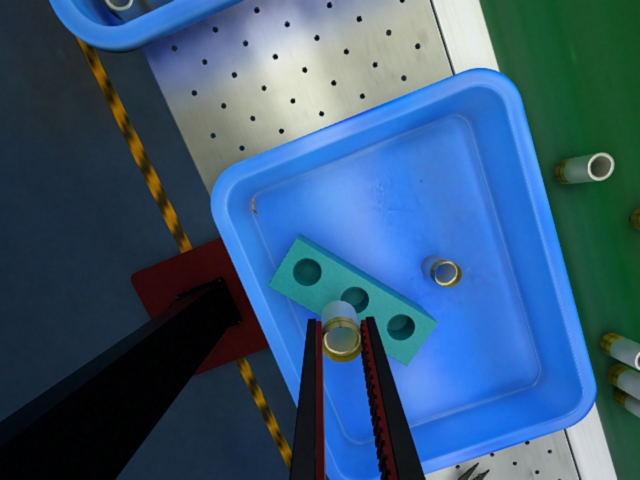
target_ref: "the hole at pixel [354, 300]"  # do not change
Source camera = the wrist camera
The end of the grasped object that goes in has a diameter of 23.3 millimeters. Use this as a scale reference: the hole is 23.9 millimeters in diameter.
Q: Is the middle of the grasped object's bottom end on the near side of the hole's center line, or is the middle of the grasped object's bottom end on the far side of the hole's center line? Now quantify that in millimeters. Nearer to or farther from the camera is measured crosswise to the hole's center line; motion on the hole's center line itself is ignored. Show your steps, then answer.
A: Leading end at x=338, y=315, hole at x=354, y=300
Gap along the axis ≈ 42.7 mm
Pushed straight in, it lands at x=335, y=293
Its miss has a component of 11.2 px to the near side
Scale that way ≈ 1.14 px/mm
Offset = 11.2 / 1.14 = 9.8 mm
Answer: 9.8 mm to the near side
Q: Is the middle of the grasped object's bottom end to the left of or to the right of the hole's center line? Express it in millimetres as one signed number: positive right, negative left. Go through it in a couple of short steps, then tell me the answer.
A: Leading end at x=338, y=315, hole at x=354, y=300
Gap along the axis ≈ 42.7 mm
Pushed straight in, it lands at x=335, y=293
Its miss has a component of 17.4 px left
Scale that way ≈ 1.19 px/mm
Offset = 17.4 / 1.19 = 14.6 mm
Answer: -14.6
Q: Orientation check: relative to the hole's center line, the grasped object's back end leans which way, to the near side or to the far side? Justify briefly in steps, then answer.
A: If it were straight, the grasped object would be seen about 25° from end-on
It's seen about 31° from end-on
Its back end leans 31 - 25 = 6° to the far side, so its leading end points to the near side
Answer: far side
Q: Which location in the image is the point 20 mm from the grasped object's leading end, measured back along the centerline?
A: x=341, y=333
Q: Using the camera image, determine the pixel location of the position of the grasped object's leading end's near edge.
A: x=334, y=300
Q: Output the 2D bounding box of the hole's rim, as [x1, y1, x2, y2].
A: [340, 286, 368, 313]
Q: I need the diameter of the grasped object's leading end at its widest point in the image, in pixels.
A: 35
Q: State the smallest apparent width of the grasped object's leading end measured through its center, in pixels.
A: 31
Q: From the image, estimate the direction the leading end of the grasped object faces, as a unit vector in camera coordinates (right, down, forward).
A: [0.01, -0.24, 0.97]
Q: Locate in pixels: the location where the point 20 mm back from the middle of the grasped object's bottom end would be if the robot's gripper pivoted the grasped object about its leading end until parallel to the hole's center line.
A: x=341, y=330
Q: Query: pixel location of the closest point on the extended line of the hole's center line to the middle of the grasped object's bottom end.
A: x=363, y=323
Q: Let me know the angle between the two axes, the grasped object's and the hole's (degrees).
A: 6
